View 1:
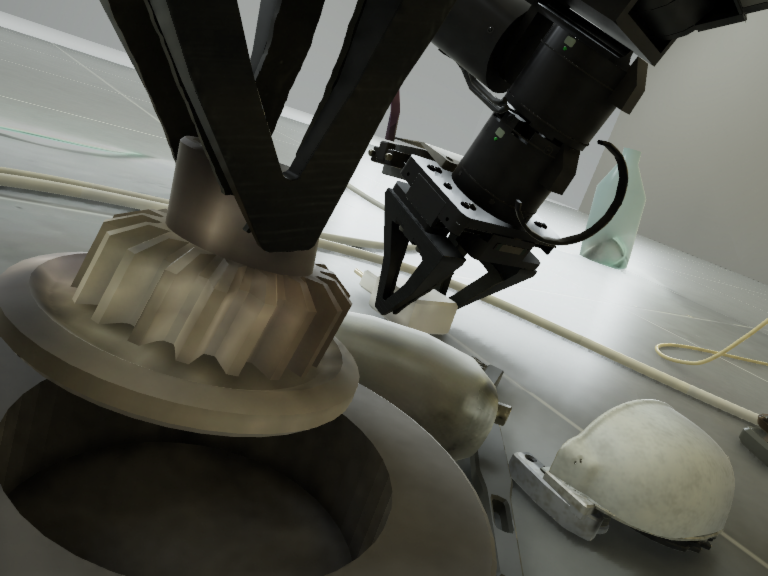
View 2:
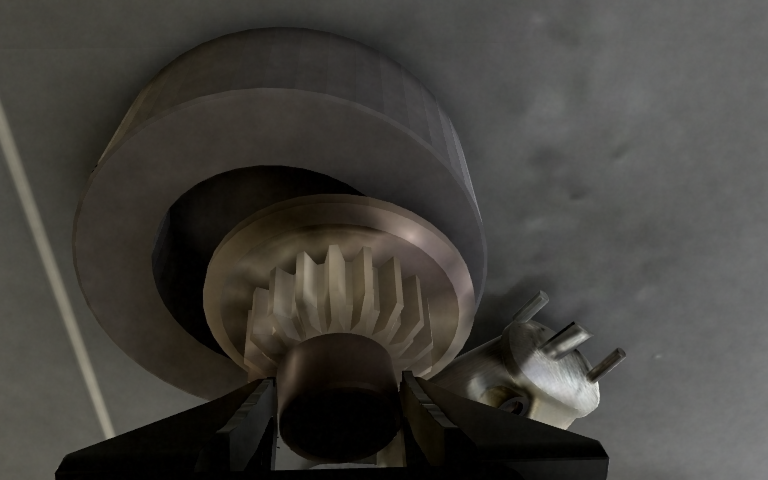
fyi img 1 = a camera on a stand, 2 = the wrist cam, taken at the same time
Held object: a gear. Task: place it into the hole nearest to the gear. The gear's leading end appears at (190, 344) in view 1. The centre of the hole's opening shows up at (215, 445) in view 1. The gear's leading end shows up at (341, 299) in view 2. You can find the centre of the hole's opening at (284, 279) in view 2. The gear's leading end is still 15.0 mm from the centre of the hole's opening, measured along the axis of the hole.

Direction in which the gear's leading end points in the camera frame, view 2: [-0.04, -0.63, 0.77]
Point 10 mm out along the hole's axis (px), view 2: (281, 300)
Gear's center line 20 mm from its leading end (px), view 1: (218, 265)
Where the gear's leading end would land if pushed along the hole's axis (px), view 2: (341, 268)
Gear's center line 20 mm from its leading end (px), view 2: (340, 350)
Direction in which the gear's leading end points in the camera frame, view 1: [-0.37, 0.90, 0.21]

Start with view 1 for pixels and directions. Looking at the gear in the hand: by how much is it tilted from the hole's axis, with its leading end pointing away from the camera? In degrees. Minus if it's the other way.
-1.5

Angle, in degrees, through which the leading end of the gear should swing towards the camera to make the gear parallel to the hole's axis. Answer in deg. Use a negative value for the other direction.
-1.5
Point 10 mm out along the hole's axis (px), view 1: (228, 405)

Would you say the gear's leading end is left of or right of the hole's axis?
Left
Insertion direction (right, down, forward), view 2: [-0.04, -0.59, 0.81]

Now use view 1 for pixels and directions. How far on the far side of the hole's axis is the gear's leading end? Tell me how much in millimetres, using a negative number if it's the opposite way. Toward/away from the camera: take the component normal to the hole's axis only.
15

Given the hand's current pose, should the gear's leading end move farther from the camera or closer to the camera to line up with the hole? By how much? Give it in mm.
15 mm closer

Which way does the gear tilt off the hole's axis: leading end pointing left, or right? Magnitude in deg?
3.2° left

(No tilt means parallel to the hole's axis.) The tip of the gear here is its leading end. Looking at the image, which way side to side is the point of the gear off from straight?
Left
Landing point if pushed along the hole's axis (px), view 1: (174, 400)

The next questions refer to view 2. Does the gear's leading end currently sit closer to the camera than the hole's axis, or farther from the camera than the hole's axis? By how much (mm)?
6 mm closer

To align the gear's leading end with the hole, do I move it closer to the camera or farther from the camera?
Farther
